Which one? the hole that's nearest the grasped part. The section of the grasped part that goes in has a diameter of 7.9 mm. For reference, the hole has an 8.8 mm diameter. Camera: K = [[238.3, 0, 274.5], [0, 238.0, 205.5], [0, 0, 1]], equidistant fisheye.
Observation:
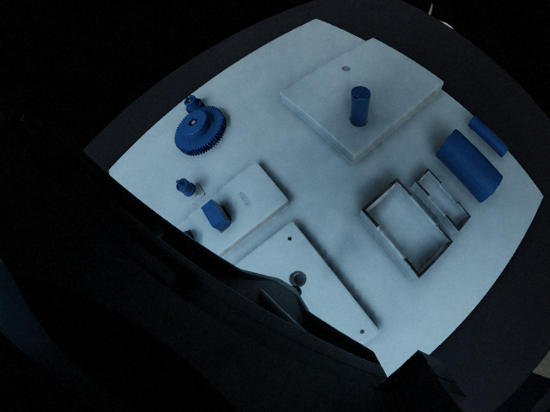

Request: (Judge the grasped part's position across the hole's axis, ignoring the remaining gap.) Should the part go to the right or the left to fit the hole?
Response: It should go to the left.

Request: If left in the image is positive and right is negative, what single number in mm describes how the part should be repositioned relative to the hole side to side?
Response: +3.5 mm

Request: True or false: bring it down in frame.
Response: False

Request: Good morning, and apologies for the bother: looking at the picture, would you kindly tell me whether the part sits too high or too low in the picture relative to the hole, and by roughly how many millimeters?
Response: Too low, by 8.3 mm

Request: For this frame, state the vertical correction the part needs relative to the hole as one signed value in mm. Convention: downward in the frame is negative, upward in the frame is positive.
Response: +8.3 mm
